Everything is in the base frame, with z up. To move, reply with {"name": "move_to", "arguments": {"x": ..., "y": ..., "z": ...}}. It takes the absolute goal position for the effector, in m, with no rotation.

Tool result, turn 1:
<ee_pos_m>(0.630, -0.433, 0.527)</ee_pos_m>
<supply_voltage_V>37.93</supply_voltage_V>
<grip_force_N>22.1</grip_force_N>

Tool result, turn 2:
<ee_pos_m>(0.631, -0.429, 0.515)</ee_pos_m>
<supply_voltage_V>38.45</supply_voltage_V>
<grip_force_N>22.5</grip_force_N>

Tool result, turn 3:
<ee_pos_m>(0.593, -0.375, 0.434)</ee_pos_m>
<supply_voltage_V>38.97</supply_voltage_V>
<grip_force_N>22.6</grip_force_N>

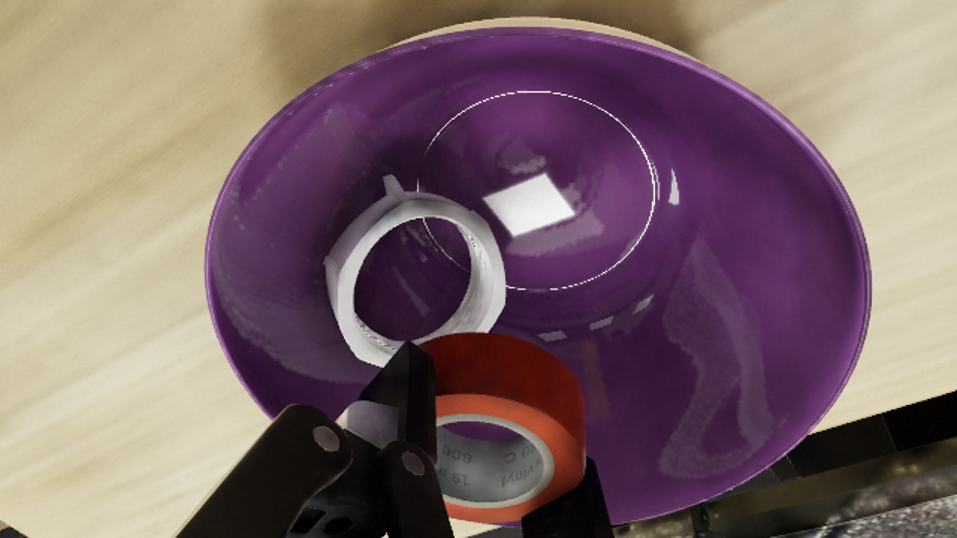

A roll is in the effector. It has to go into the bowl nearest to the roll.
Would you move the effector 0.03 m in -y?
{"name": "move_to", "arguments": {"x": 0.593, "y": -0.405, "z": 0.434}}
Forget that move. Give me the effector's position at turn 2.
(0.631, -0.429, 0.515)
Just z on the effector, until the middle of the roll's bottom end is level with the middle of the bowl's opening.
{"name": "move_to", "arguments": {"x": 0.593, "y": -0.375, "z": 0.432}}
